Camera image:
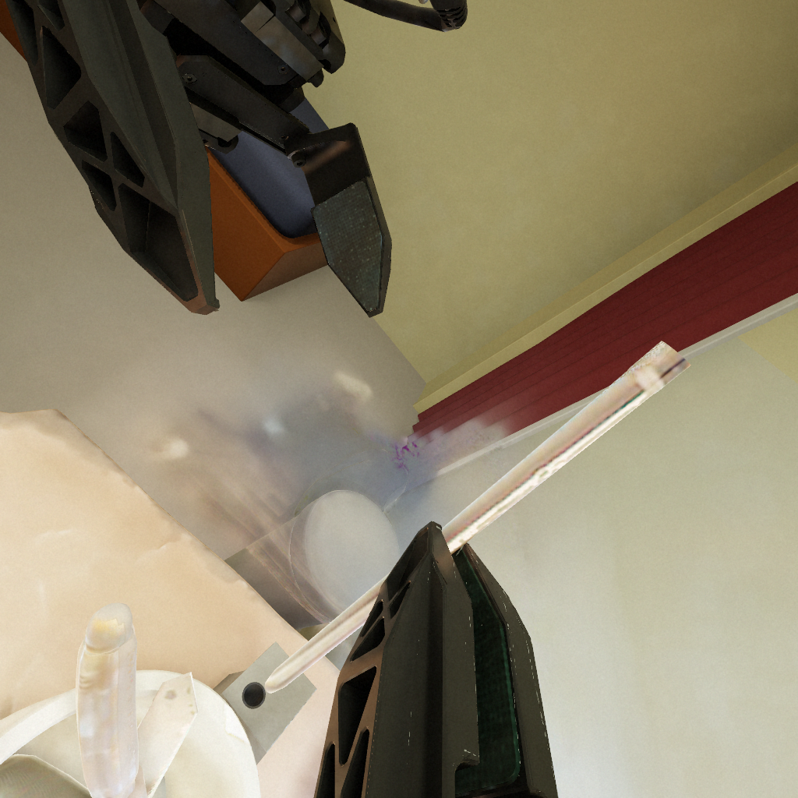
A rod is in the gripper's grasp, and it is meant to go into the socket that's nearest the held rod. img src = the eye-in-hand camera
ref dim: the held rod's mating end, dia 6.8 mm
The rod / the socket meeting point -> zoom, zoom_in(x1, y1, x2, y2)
zoom_in(160, 568, 390, 798)
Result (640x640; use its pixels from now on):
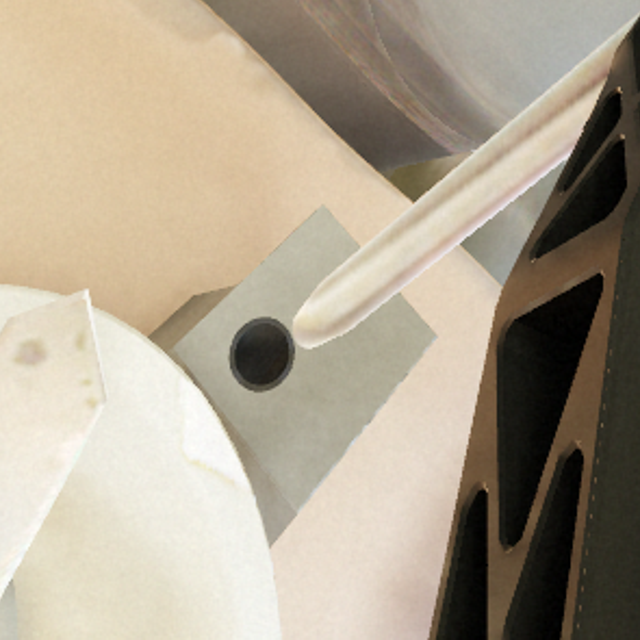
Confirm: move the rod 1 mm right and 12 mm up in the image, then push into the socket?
No. Tilt the rod's back end 8° left and 4° up in the image, pivoting on its leading end. Then make that move, and slide it straight in.
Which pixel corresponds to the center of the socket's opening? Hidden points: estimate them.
[262, 353]
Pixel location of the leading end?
[309, 327]
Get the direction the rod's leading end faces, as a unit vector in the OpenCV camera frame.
[-0.61, 0.68, 0.40]
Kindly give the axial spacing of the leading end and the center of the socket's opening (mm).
32 mm
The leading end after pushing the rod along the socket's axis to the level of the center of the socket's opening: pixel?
[226, 441]
